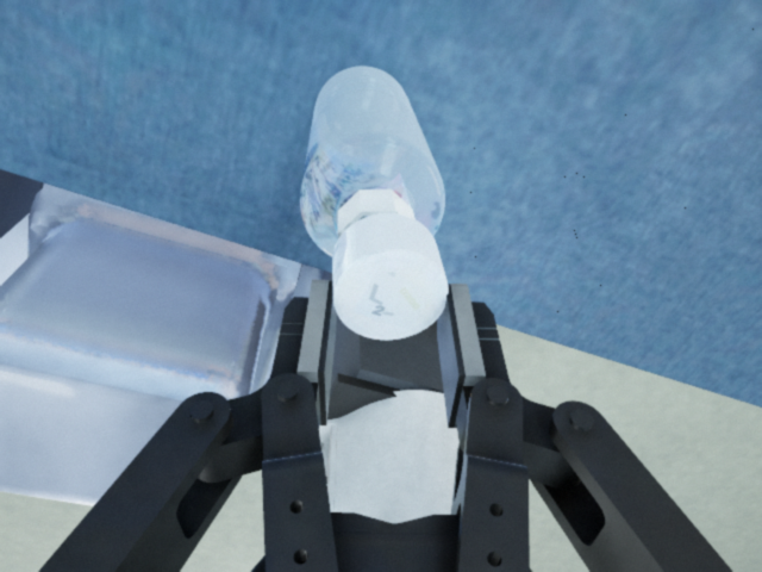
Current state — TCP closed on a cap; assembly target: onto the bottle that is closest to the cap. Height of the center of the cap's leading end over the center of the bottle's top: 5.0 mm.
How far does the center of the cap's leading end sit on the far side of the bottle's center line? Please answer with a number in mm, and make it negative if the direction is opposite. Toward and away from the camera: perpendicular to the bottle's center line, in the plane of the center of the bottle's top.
0.5
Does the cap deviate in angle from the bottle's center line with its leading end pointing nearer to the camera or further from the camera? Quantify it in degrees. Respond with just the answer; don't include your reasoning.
nearer, 5.5°
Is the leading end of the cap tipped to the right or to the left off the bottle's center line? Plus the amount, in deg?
left, 1.0°
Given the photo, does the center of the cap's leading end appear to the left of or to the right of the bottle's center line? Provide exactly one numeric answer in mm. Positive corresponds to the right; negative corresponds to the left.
1.6
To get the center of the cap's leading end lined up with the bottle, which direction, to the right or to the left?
left
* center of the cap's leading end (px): (384, 256)
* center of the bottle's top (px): (378, 248)
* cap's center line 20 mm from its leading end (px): (391, 297)
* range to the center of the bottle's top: 17.5 cm
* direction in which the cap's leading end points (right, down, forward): [-0.08, -0.62, 0.78]
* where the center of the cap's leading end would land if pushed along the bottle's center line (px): (384, 249)
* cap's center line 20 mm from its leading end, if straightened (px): (389, 292)
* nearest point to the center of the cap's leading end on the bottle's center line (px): (379, 255)
